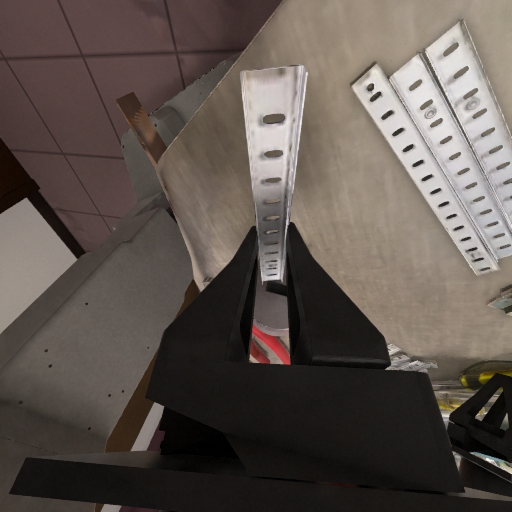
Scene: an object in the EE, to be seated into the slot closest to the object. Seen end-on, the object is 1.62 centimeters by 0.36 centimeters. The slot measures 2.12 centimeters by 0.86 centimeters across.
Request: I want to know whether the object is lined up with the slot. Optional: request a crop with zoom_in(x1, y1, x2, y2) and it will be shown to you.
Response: zoom_in(220, 230, 320, 330)
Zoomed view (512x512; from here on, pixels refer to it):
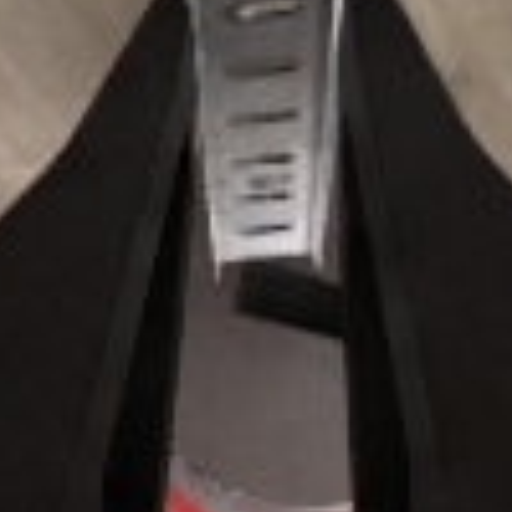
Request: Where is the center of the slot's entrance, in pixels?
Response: (308, 303)
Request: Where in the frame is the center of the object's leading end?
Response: (266, 265)
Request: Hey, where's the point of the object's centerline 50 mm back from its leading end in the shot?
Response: (267, 132)
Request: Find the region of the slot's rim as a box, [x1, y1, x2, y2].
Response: [240, 264, 375, 344]
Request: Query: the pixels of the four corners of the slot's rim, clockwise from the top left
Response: (253, 264), (375, 295), (364, 344), (240, 311)
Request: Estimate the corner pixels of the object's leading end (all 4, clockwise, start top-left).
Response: (214, 259), (316, 249), (319, 270), (216, 281)
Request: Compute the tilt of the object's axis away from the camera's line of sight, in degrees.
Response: 19°
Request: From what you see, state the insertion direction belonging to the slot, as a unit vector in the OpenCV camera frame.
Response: [0.04, 0.38, 0.92]
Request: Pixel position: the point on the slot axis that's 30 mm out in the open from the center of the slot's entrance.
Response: (318, 250)
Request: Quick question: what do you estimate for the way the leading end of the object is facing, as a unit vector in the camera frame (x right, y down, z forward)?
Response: [0.06, 0.42, 0.91]
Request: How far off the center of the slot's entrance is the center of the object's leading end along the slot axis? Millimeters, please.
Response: Unclear from this far: roughly 0 to 20 mm. A closer look would help.
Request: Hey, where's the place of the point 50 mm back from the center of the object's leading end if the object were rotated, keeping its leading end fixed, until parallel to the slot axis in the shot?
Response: (275, 147)
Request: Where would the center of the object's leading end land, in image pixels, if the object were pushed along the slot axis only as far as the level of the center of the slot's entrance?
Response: (264, 292)
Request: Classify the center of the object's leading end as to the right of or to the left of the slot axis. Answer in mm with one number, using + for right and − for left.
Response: -7
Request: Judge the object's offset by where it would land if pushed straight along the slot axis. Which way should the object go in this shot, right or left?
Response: It should go right.
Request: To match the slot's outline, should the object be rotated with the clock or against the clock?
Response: with
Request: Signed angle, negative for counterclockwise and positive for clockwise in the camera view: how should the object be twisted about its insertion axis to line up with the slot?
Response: 21°
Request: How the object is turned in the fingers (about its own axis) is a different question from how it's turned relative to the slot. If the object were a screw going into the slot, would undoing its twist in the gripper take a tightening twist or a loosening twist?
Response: It would take a tightening twist of 8 degrees.
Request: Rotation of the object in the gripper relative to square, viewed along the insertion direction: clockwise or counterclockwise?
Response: Counterclockwise
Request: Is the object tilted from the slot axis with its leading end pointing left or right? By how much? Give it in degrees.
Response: right, 1°
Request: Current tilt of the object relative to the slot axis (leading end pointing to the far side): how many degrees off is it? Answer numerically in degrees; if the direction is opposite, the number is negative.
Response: -2
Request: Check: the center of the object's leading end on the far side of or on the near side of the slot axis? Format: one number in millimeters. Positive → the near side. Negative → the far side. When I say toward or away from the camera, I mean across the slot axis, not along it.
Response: -1
